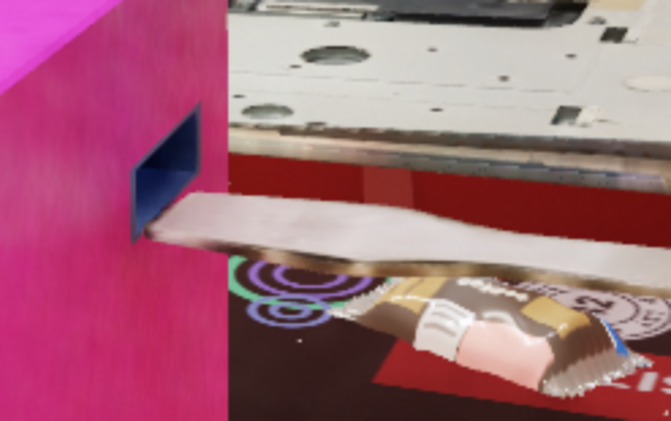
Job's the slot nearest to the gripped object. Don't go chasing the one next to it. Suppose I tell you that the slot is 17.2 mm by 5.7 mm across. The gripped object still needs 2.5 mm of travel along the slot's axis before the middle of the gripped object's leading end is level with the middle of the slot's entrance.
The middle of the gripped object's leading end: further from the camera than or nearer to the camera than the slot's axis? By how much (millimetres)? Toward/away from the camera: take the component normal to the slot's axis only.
Nearer, 10.1 mm
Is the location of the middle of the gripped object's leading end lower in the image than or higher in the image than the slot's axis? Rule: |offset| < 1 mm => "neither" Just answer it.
Lower
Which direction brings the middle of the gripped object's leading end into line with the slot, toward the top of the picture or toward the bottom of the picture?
Up
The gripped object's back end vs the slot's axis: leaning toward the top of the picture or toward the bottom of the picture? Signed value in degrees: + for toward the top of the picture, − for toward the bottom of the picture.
-0.8
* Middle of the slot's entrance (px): (167, 170)
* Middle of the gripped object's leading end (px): (158, 214)
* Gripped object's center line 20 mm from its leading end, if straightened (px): (416, 240)
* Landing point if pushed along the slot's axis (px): (127, 211)
